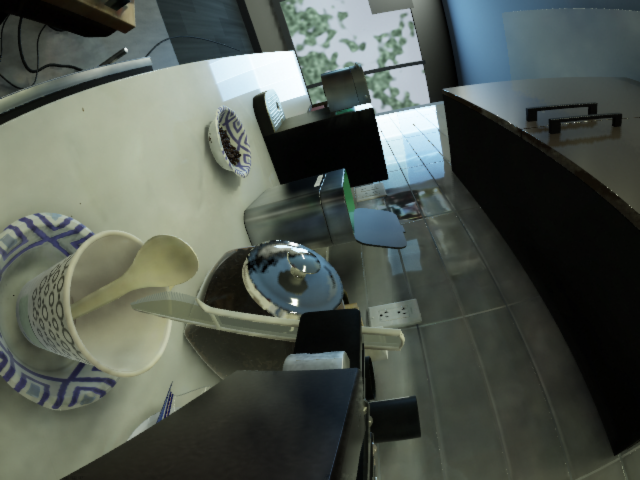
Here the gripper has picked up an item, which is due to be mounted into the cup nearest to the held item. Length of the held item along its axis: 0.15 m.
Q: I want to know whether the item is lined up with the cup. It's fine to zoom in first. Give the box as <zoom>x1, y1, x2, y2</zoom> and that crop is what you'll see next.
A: <zoom>0, 130, 300, 430</zoom>
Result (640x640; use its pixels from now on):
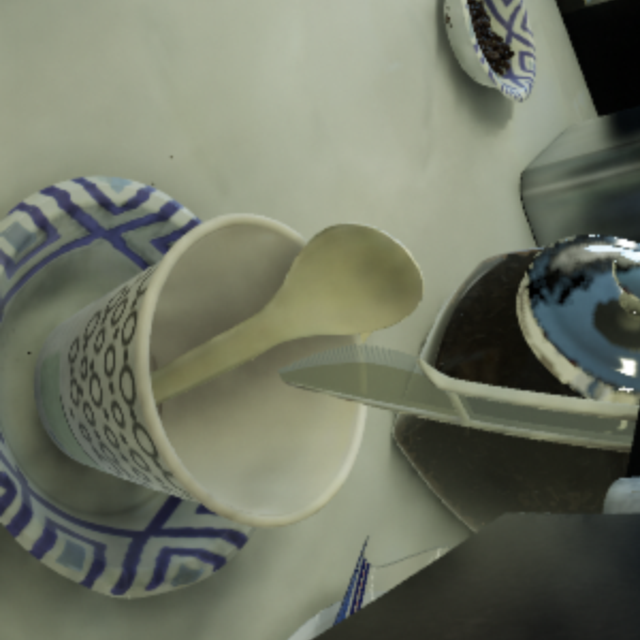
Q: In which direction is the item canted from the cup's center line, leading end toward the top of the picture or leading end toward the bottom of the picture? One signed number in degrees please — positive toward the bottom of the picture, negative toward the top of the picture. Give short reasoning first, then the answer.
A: Leading end at (279,375)
50 mm back along its center line: (402,403)
If it were straight, that would be at (417,355)
The difference has a component of 44.1 px toward the bottom of the picture
At about 4.29 px/mm, that's 44.1 / 4.29 = 10.3 mm
Its rear end leans asin(10.3 / 50) = 12° that way, so its leading end points toward the top of the picture
Answer: -12
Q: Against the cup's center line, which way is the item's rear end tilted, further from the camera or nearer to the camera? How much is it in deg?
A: Nearer, 8 degrees
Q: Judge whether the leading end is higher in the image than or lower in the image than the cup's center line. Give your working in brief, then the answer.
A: Leading end at (279,375), cup at (270,369)
Gap along the axis ≈ 3.2 mm
Pushed straight in, it lands at (272,376)
Its miss has a component of 7.0 px toward the bottom of the picture
Scale that way ≈ 3.6 px/mm
Offset = 7.0 / 3.6 = 1.9 mm
Answer: Lower
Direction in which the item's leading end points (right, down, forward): [-0.94, 0.00, 0.35]
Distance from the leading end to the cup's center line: 1.9 mm
